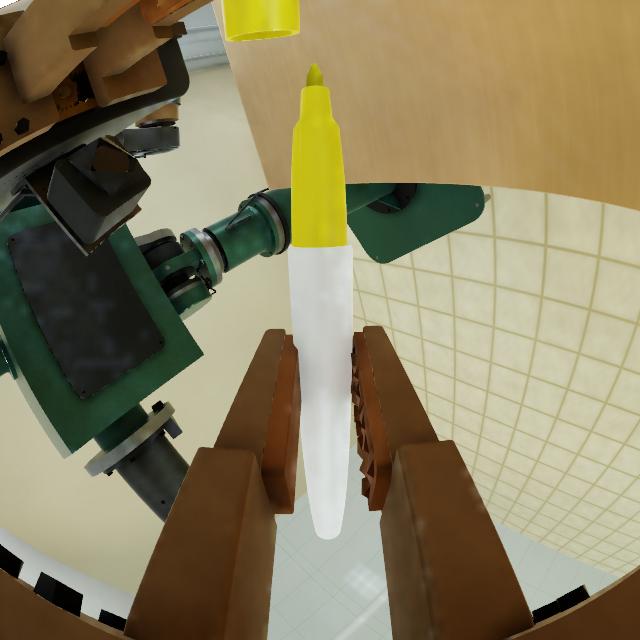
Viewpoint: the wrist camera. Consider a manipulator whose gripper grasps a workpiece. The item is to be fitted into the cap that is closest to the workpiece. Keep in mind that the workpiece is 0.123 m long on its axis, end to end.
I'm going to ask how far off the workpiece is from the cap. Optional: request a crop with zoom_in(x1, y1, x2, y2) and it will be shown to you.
zoom_in(180, 0, 440, 260)
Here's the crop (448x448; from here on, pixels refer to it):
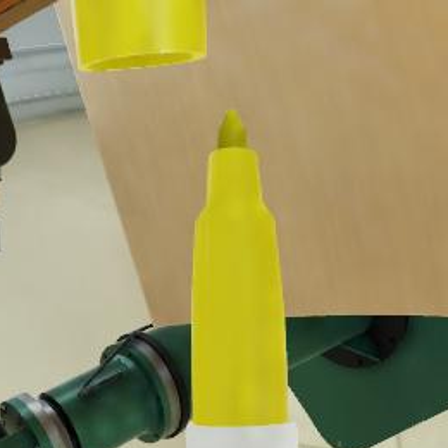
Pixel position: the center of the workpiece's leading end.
[231, 110]
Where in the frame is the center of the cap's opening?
[142, 60]
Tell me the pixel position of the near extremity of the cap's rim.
[137, 54]
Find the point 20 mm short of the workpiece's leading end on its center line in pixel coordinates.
[236, 274]
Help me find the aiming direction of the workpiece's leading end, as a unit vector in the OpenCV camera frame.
[-0.03, -0.94, -0.33]
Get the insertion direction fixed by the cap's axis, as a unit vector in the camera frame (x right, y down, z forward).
[-0.03, -0.71, -0.71]
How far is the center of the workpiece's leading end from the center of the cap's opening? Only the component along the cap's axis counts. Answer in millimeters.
6.5 mm
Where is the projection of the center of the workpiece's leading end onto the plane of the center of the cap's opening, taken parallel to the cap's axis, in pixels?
[228, 57]
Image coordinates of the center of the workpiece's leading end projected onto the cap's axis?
[146, 116]
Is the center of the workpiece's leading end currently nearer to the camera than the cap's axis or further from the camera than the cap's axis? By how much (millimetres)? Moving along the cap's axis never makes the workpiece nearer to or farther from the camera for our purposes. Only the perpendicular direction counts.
Further, 2.6 mm
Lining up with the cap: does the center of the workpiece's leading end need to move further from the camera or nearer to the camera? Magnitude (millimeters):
Nearer, 2.6 mm
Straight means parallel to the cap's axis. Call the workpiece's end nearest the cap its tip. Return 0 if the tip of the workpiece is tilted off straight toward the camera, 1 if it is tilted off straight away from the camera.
1
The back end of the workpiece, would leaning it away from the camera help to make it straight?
Yes
